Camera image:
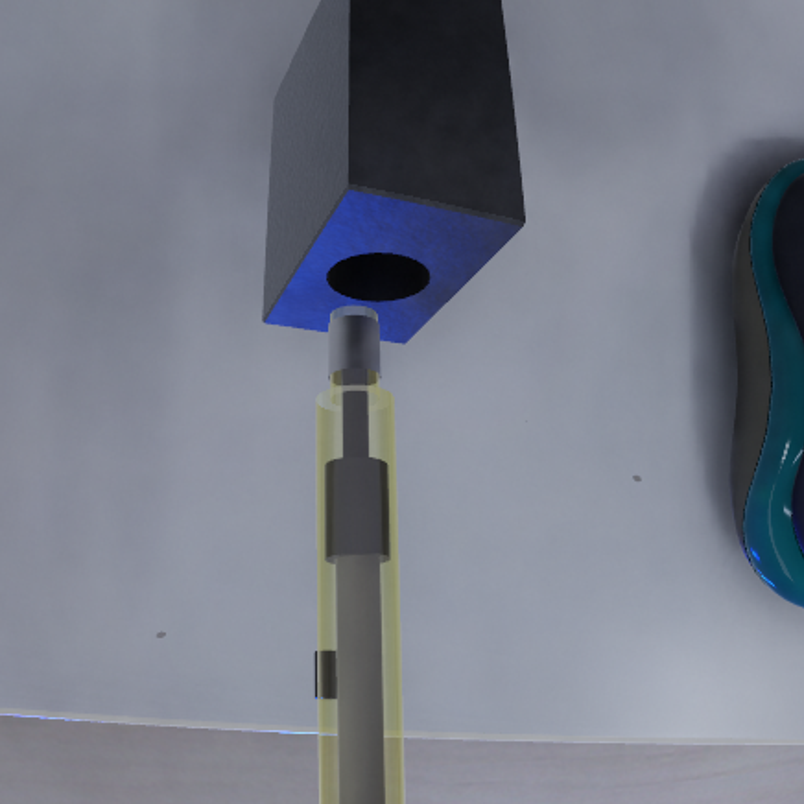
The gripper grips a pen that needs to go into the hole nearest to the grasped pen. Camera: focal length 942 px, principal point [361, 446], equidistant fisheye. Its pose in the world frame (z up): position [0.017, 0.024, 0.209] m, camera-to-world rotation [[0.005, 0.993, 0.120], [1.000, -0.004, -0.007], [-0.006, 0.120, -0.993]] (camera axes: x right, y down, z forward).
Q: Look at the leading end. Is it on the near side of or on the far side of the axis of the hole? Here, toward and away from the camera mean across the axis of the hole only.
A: Near side

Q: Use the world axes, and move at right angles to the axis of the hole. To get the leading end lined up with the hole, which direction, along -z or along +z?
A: -z

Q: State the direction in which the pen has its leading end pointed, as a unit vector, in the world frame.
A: [-0.91, -0.02, -0.42]

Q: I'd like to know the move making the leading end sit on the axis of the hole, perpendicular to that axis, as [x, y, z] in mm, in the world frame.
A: [1.0, 3.2, -2.2]

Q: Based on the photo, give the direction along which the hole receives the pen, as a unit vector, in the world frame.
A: [-0.91, 0.00, -0.42]

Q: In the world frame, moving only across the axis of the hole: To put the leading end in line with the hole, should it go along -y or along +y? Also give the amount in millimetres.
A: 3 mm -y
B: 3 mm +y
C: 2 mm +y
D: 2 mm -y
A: B

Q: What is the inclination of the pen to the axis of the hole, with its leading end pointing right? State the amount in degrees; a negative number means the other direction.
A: -1

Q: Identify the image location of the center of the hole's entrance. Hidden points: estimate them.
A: [378, 278]

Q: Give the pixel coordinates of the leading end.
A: [353, 315]

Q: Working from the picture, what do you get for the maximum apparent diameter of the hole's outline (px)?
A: 104 px

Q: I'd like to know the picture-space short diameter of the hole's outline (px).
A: 49 px

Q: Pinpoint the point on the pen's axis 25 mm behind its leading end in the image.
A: [356, 509]

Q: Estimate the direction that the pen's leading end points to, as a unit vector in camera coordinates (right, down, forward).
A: [-0.02, -0.95, 0.31]

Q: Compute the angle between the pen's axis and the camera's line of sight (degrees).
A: 64 deg

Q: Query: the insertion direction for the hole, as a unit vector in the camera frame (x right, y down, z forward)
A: [0.00, -0.95, 0.31]

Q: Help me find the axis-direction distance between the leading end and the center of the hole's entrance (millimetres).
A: 7 mm

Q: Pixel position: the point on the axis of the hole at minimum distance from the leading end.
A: [378, 324]

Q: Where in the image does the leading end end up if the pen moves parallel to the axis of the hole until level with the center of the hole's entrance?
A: [353, 269]
